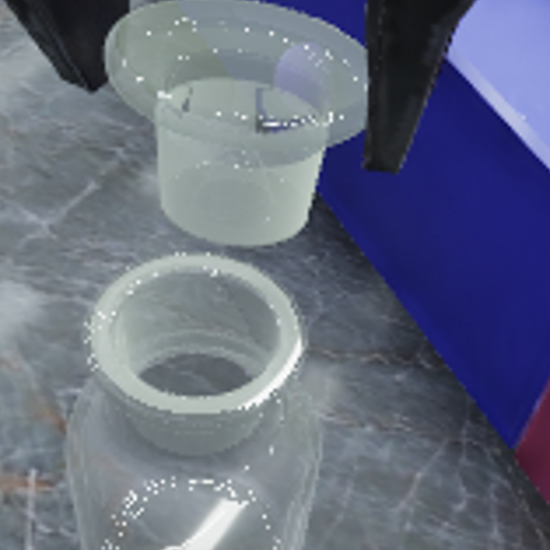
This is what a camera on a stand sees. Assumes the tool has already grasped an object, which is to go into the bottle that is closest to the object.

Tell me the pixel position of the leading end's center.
(235, 202)
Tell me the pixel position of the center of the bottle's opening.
(196, 329)
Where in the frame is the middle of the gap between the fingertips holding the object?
(229, 129)
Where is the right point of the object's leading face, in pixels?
(308, 210)
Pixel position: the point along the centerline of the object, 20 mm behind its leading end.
(246, 81)
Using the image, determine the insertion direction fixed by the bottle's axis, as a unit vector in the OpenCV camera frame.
[-0.18, 0.59, 0.79]
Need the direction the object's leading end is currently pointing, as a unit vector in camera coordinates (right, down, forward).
[-0.20, 0.71, 0.68]
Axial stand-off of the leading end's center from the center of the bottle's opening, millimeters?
13.3 mm
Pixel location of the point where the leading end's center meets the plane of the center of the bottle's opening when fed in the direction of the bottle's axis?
(232, 262)
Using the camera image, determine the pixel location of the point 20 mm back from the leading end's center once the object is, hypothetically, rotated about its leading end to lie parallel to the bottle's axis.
(241, 93)
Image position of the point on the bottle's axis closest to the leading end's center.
(197, 270)
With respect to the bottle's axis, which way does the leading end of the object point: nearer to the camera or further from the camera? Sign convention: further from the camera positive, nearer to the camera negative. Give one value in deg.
-9
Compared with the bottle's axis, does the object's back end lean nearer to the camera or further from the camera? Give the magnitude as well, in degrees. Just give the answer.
Further, 9°
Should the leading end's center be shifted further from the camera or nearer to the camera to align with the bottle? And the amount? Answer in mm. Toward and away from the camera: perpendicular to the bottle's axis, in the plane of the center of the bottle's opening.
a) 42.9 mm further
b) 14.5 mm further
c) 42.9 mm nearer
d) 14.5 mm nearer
d
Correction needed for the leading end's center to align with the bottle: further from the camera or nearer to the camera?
Nearer
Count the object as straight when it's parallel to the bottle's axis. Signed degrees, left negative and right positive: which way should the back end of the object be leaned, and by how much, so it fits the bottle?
-2°
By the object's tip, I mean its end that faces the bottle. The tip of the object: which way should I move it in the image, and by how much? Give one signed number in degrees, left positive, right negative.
-2°
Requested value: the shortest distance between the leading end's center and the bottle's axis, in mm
15.5 mm
